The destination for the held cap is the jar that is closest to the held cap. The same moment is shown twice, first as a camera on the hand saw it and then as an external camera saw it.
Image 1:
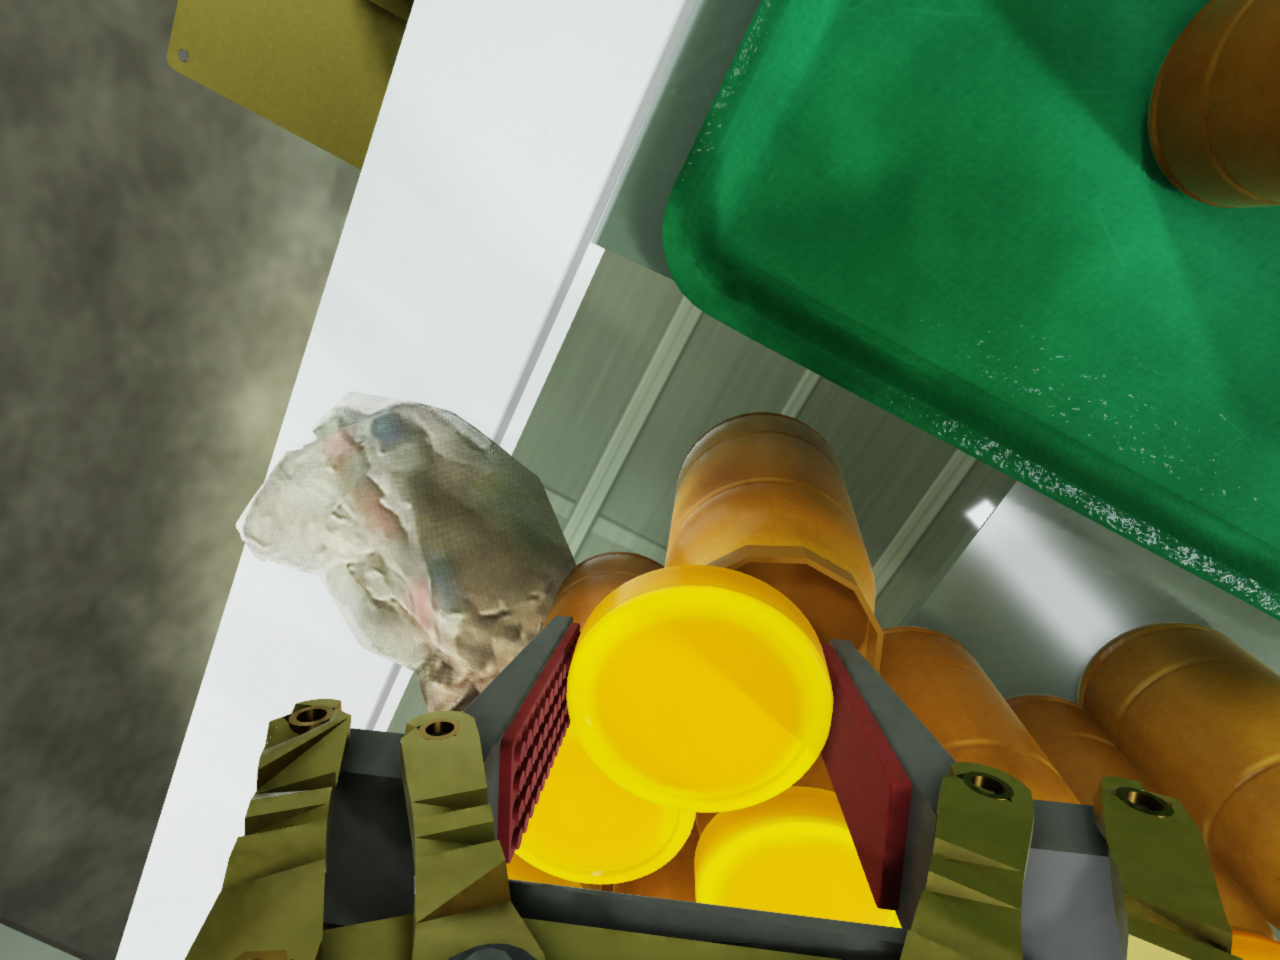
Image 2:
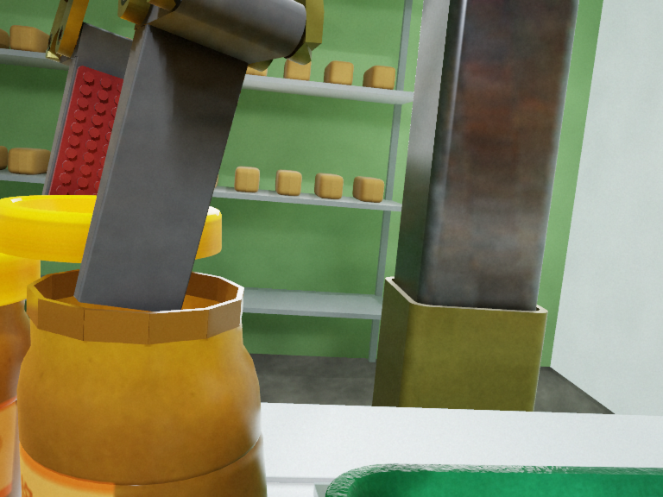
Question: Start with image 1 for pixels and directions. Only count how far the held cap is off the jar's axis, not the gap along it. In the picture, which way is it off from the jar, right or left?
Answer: left
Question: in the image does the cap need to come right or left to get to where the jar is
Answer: right
